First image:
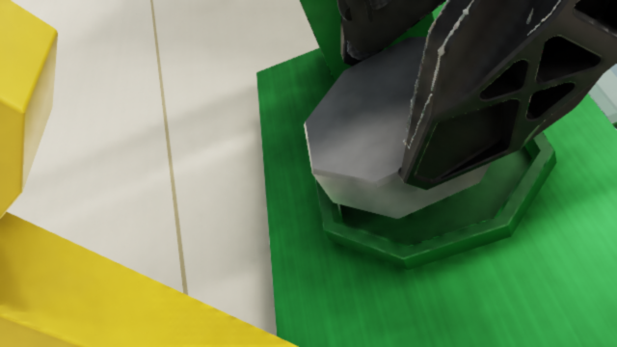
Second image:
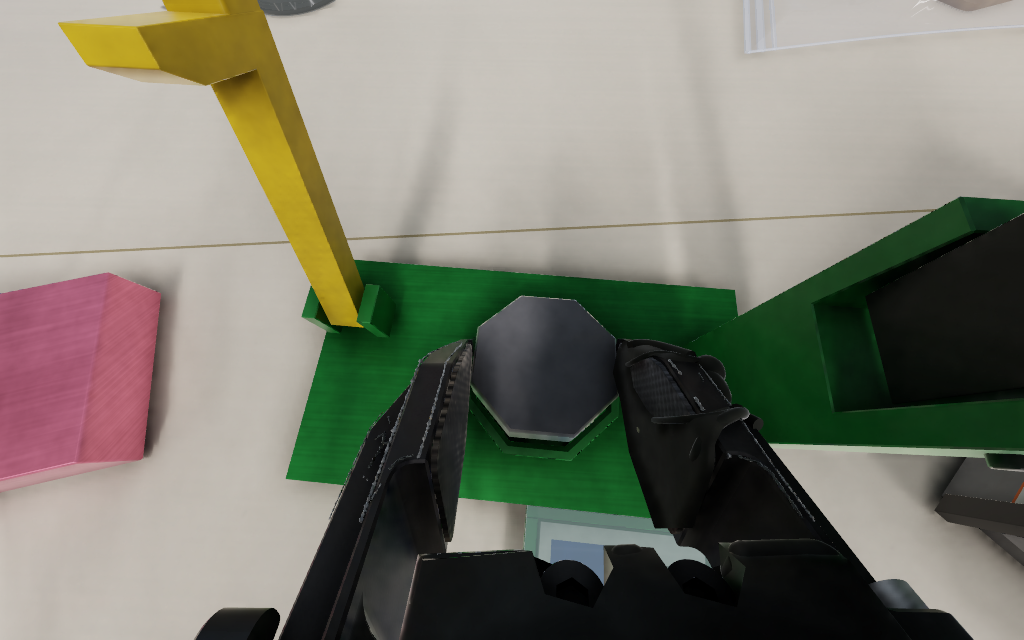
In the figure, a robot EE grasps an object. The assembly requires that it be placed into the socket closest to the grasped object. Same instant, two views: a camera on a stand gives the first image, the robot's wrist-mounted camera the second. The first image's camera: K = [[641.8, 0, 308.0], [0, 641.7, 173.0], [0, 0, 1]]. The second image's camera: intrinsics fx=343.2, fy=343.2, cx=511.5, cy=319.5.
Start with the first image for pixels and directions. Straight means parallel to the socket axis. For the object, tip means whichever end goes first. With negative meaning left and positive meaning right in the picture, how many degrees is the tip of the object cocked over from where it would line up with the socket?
7°
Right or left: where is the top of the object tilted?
left
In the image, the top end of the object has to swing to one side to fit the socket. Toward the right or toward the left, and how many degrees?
Toward the right, 7°
